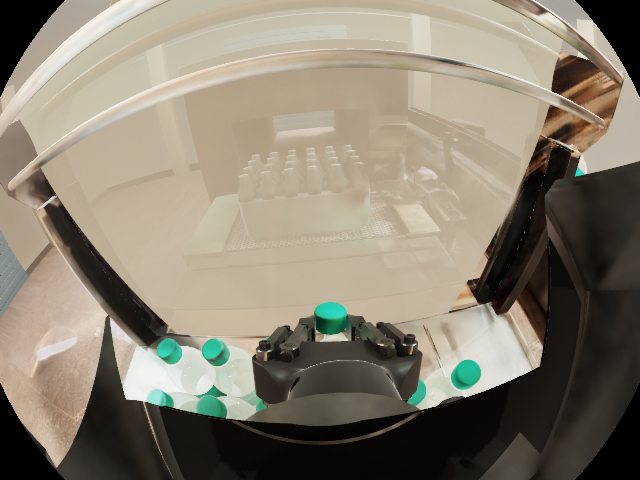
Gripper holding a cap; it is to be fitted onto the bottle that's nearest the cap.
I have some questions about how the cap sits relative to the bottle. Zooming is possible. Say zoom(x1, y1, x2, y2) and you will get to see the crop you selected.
zoom(290, 290, 390, 390)
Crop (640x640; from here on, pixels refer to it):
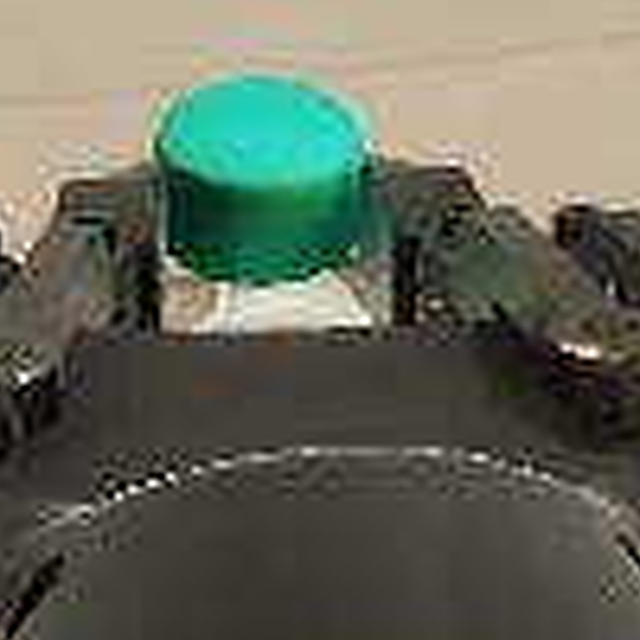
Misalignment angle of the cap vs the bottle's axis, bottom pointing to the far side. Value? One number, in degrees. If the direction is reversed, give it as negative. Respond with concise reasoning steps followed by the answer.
If it were straight, the cap would be seen about 33° from end-on
It's seen about 52° from end-on
Its top leans 52 - 33 = 19° to the far side, so its bottom points to the near side
=> -19
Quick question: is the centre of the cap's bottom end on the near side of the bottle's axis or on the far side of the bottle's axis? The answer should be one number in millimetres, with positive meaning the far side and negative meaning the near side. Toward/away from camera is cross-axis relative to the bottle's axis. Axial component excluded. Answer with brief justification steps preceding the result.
Bottom at (257, 223), bottle at (284, 317)
Gap along the axis ≈ 37.0 mm
Pushed straight on, it lands at (266, 339)
Its miss has a component of 20.6 px to the near side
Scale that way ≈ 5.07 px/mm
Offset = 20.6 / 5.07 = 4.1 mm
=> -4.1
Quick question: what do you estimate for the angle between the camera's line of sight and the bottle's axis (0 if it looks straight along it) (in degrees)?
29°
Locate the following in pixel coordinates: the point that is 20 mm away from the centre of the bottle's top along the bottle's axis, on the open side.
(280, 257)
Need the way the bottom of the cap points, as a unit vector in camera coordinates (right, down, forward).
[0.01, 0.95, 0.31]
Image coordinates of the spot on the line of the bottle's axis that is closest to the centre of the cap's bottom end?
(277, 199)
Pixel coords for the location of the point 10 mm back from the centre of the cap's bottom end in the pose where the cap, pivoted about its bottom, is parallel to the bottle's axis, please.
(255, 186)
